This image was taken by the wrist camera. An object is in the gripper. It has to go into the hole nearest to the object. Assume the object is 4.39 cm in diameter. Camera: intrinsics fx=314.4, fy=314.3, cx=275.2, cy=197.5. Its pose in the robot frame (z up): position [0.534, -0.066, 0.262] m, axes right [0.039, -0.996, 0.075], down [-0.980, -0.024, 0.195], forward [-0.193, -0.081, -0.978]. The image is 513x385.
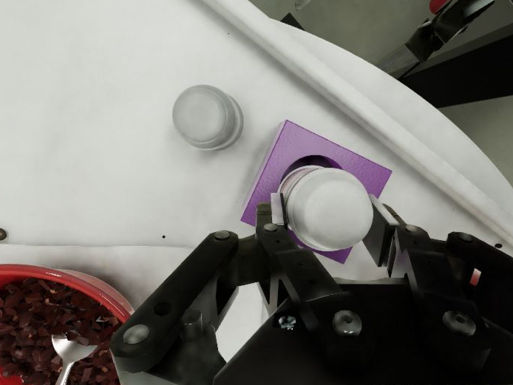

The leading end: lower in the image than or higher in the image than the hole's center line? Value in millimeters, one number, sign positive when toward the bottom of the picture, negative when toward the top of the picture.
5.5
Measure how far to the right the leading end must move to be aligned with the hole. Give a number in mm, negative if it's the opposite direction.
3.2
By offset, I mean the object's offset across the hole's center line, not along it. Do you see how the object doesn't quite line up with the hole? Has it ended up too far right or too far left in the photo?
It's ended up too far left.
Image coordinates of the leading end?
(311, 200)
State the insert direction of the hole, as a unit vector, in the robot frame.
[0.00, 0.00, -1.00]
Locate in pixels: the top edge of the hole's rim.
(315, 154)
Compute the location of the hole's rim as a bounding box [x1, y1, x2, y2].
[279, 155, 348, 223]
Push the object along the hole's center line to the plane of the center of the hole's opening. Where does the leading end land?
(309, 198)
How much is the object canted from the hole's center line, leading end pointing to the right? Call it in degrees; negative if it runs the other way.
1
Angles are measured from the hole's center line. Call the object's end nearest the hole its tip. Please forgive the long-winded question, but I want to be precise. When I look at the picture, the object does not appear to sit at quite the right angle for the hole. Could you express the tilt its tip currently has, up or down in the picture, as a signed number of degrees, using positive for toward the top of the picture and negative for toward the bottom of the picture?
-7°
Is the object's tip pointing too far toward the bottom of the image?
Yes
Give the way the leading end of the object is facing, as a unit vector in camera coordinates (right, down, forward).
[-0.05, -0.08, 1.00]
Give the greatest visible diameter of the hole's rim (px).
70 px
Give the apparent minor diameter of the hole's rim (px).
67 px
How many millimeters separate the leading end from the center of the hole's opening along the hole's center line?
6.6 mm
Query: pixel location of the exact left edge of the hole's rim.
(279, 190)
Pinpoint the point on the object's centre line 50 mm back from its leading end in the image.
(329, 210)
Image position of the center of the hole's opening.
(314, 190)
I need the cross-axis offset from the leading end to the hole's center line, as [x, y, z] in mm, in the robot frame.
[5.6, -3.0, 0.0]
